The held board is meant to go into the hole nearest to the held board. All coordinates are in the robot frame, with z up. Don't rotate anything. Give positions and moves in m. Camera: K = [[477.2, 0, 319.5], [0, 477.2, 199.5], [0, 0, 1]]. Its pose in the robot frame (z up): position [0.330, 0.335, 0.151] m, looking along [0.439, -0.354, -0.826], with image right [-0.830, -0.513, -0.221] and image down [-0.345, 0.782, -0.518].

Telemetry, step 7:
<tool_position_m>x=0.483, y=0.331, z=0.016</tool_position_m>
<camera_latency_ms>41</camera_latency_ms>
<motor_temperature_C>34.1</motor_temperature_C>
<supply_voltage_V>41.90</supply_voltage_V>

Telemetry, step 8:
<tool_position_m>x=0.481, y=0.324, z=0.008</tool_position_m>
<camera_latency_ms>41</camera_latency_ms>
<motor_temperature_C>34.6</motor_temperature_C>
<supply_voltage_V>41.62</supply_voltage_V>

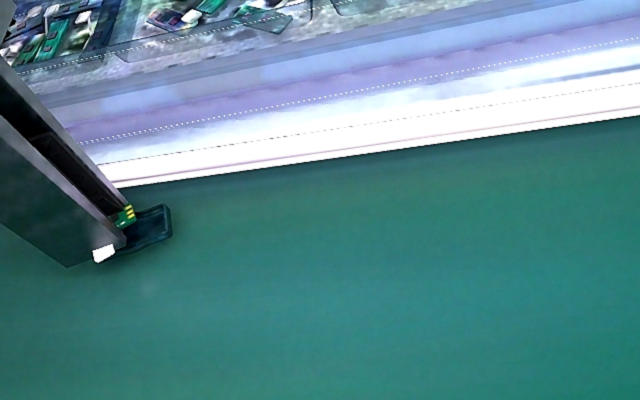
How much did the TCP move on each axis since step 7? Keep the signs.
x=-0.002, y=-0.007, z=-0.008
